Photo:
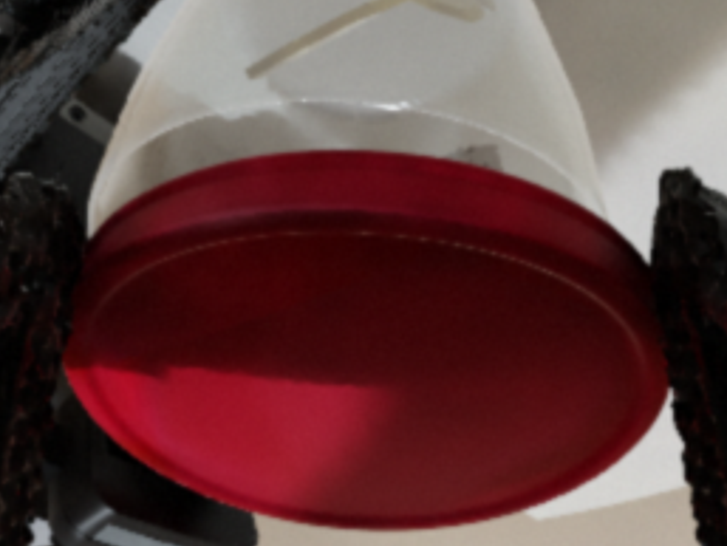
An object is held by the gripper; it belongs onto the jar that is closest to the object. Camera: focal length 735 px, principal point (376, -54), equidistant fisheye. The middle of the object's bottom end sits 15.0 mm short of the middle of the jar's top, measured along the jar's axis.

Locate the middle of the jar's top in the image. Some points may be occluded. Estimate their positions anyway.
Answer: (344, 286)

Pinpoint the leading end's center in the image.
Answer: (364, 374)

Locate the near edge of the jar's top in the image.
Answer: (352, 95)

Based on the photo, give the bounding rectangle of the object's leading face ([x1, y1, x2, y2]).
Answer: [72, 146, 666, 493]

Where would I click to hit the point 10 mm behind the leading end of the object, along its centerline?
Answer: (360, 423)

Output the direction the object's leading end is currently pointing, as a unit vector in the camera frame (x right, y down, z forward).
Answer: [0.05, -0.39, 0.92]

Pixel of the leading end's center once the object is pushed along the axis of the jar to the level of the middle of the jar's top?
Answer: (367, 299)

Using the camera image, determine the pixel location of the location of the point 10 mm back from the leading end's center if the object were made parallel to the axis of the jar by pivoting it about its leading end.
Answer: (361, 427)

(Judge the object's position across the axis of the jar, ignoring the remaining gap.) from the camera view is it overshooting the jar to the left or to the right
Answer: to the right

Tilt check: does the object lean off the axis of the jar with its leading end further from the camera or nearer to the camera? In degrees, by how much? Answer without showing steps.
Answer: further, 8°

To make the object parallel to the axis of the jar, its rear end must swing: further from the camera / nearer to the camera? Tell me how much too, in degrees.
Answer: further, 8°

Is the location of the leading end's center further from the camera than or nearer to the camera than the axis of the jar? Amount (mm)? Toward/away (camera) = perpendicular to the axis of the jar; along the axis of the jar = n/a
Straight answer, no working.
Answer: further, 4.2 mm

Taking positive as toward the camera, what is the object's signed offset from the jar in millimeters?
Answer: -4.2 mm

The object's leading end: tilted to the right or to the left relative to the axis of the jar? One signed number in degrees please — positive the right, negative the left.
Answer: +1

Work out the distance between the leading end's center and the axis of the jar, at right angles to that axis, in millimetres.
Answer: 5.9 mm
